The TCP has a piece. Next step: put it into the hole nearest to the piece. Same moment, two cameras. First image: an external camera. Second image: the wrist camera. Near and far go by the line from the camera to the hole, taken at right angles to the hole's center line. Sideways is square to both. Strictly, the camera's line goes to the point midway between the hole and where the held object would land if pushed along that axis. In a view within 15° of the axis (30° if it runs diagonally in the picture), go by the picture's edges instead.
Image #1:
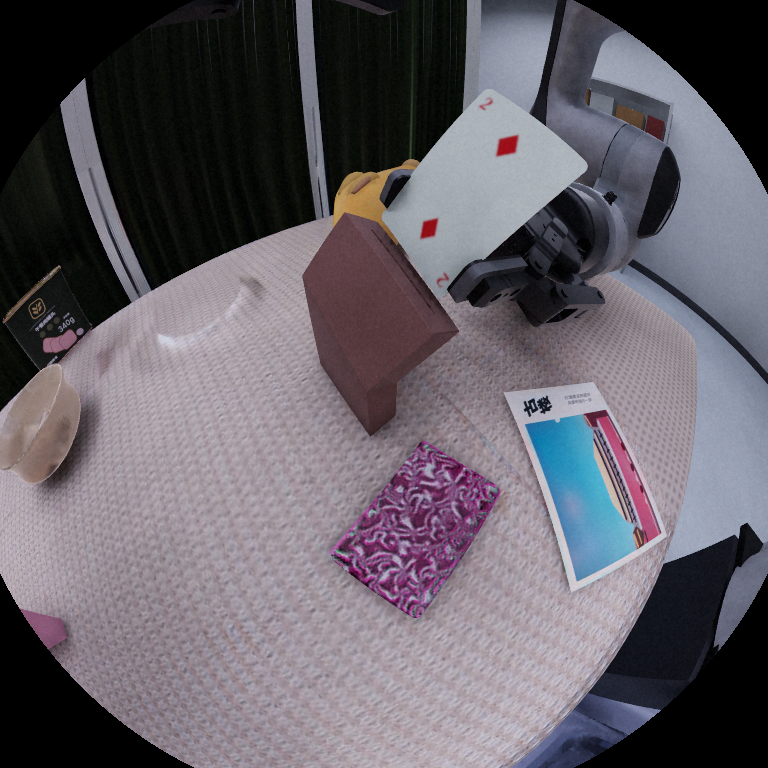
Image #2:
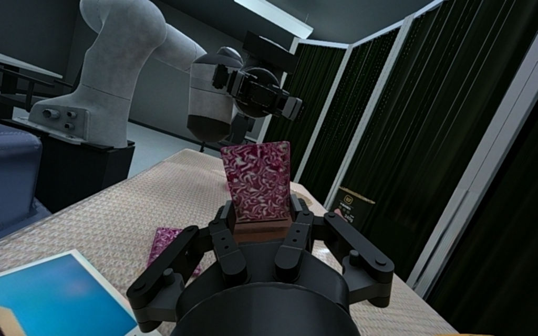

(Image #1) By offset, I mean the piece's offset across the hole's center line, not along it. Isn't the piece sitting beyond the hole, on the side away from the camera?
Yes
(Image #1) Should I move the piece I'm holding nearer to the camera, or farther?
I should move it nearer.
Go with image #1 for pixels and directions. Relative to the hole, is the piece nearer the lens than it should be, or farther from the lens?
Farther
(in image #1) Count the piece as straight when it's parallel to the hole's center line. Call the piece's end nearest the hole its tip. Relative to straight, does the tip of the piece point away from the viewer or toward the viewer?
away
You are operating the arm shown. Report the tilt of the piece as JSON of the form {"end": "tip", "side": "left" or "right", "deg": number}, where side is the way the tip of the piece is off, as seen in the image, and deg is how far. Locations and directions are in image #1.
{"end": "tip", "side": "right", "deg": 2}
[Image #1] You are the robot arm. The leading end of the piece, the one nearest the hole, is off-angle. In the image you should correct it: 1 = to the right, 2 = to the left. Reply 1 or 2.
2
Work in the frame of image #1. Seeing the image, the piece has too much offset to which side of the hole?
The left
